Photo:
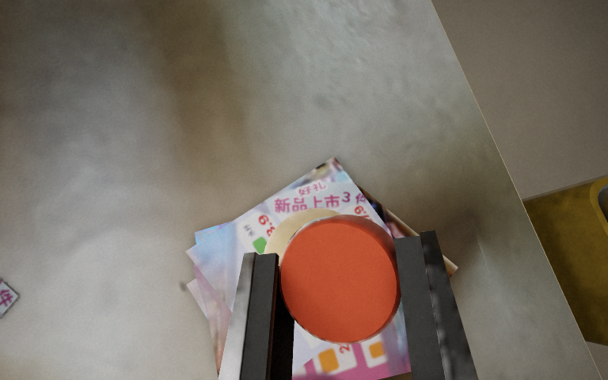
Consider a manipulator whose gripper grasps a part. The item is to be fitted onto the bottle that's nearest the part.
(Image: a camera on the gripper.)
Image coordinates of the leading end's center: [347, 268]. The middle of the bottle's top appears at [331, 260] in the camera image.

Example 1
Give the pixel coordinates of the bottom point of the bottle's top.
[332, 307]
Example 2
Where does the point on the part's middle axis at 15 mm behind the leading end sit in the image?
[338, 278]
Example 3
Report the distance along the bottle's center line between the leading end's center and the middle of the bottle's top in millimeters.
Hard to tell when looking along the axis: roughly 9 to 24 mm. A look from the side would settle it.
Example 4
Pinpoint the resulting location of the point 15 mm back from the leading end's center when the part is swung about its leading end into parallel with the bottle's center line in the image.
[356, 268]
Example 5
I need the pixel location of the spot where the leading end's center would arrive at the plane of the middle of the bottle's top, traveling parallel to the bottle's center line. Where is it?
[341, 268]
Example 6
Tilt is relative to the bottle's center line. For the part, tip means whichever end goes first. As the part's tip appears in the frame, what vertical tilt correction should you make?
Tip tilted down
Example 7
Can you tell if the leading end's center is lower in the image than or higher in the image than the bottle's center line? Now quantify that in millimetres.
3.3 mm lower
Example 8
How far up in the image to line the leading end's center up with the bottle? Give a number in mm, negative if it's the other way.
3.3
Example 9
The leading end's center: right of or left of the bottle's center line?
Right
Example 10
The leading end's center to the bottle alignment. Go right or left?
Left
